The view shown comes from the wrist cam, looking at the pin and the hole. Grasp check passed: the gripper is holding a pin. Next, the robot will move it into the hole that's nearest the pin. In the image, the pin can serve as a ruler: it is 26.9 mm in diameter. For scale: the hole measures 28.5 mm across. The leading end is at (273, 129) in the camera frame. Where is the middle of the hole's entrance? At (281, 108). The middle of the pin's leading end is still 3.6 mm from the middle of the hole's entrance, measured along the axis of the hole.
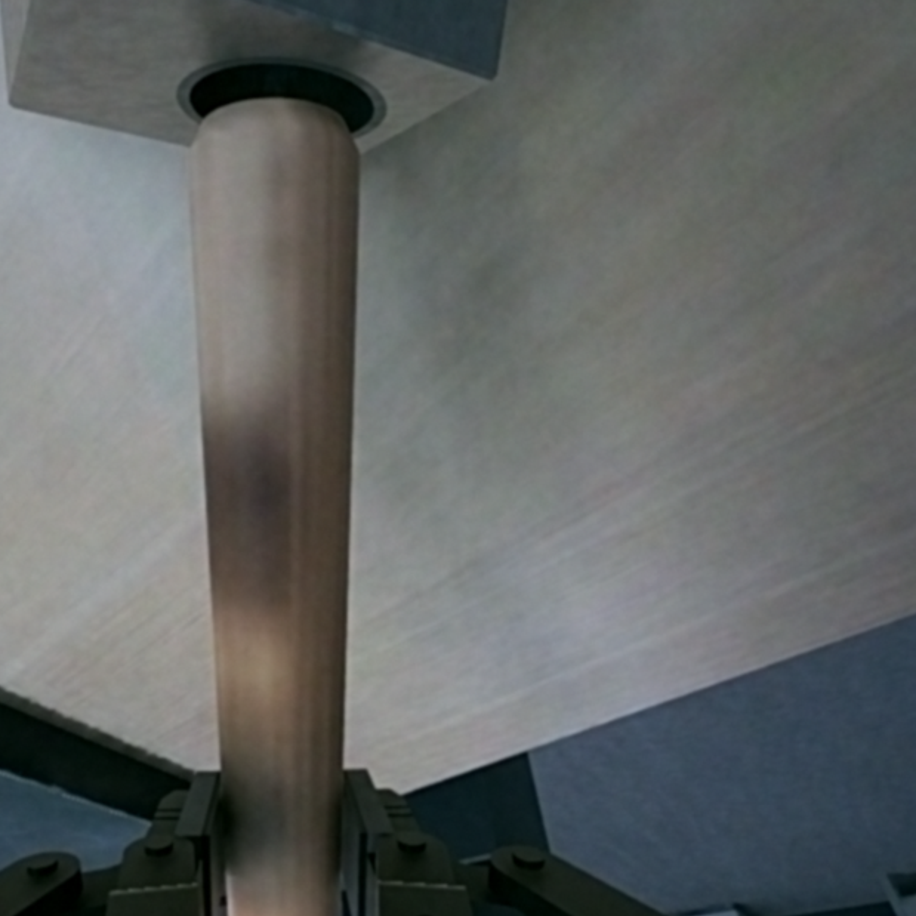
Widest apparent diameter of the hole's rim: 186 px
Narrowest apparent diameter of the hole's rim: 78 px
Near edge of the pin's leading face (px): (274, 95)
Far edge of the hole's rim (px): (280, 142)
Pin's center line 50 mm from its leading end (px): (277, 471)
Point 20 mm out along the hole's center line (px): (275, 259)
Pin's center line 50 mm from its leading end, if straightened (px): (260, 470)
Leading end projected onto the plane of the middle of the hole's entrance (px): (274, 99)

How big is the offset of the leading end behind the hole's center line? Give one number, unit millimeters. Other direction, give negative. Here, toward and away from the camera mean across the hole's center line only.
-2.8

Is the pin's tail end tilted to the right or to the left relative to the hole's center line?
Right

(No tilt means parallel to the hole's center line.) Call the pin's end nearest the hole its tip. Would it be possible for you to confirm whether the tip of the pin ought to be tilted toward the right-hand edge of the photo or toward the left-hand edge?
It ought to be tilted toward the right-hand edge.

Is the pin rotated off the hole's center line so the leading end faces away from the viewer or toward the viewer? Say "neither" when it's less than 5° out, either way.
neither

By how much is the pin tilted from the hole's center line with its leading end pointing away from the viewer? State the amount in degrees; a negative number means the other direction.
0
